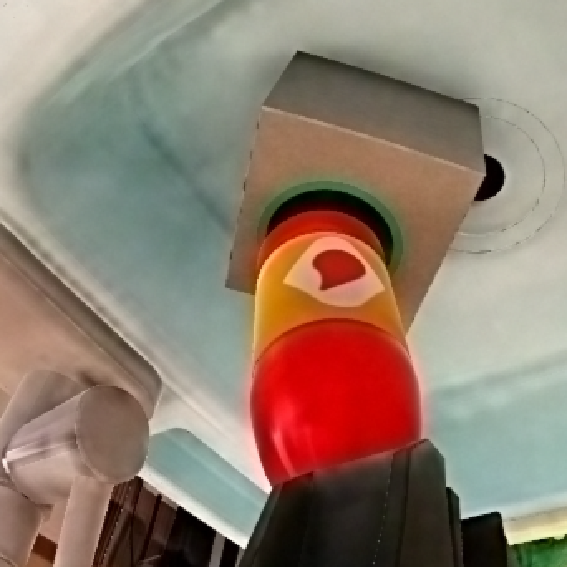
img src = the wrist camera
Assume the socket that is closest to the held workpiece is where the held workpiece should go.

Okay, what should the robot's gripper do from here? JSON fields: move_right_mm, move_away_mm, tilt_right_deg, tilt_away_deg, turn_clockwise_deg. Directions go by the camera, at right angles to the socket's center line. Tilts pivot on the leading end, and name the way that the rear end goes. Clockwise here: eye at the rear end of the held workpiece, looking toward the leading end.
{"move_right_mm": 0.8, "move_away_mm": -3.5, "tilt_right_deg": -10, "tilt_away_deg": 10, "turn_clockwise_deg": 0}
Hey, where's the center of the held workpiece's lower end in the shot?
(320, 264)
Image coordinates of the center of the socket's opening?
(328, 244)
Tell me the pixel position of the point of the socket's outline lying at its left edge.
(266, 230)
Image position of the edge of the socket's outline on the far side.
(317, 291)
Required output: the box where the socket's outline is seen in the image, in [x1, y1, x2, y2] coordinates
[266, 189, 393, 293]
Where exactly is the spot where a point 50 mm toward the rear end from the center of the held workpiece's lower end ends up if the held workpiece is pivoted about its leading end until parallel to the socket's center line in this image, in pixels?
(285, 413)
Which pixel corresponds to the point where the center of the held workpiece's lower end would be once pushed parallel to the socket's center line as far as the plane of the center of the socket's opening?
(323, 254)
